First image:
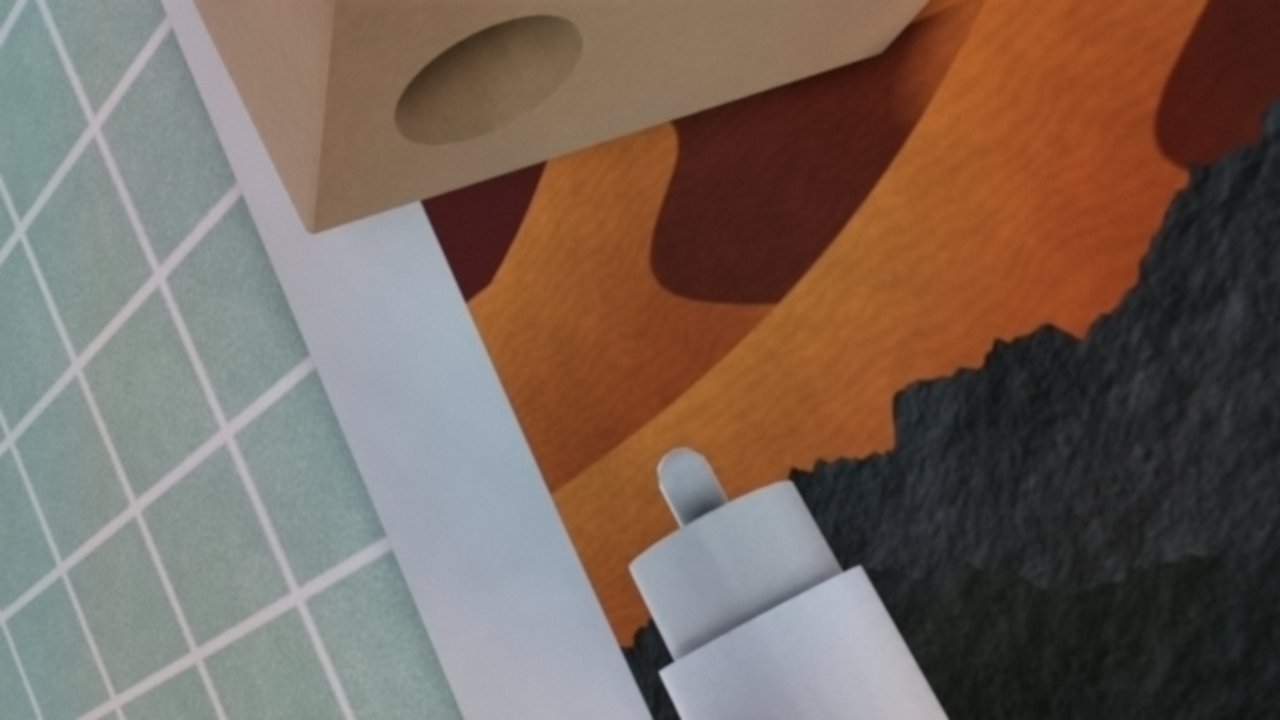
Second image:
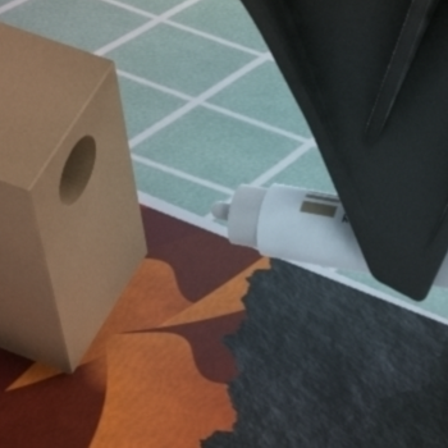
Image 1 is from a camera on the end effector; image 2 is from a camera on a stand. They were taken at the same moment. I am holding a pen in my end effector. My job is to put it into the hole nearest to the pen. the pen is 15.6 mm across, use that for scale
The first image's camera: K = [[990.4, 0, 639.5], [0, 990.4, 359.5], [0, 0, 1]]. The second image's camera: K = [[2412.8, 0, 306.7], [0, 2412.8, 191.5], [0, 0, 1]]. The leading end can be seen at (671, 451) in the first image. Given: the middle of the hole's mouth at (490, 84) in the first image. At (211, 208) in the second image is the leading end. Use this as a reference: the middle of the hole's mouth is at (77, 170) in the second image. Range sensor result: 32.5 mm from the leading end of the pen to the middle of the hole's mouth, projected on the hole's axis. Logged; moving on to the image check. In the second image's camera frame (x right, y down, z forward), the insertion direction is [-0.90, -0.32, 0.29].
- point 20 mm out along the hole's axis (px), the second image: (158, 199)
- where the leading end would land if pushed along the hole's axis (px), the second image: (79, 161)
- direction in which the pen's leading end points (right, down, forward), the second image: [-0.95, -0.17, 0.28]
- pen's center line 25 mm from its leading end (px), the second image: (321, 228)
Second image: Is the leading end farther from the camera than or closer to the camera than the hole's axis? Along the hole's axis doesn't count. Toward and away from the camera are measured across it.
closer
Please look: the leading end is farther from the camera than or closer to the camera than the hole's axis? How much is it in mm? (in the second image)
closer, 1 mm
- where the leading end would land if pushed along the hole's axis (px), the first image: (473, 81)
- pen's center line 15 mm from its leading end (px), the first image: (772, 642)
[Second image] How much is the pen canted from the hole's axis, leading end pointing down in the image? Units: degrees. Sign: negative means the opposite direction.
9
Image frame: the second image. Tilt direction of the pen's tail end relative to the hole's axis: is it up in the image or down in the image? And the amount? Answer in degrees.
up, 9 degrees
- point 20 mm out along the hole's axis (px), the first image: (607, 301)
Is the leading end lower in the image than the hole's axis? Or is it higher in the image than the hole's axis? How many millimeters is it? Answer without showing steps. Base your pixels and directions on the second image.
higher, 2 mm
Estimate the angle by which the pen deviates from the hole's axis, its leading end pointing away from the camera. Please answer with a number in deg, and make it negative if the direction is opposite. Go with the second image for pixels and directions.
-1
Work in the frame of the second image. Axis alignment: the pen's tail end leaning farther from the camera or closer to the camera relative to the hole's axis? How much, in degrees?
farther, 1 degree
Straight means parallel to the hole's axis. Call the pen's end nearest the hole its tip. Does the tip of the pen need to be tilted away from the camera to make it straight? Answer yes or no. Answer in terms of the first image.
no
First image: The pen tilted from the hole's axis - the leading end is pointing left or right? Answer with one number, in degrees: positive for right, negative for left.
0
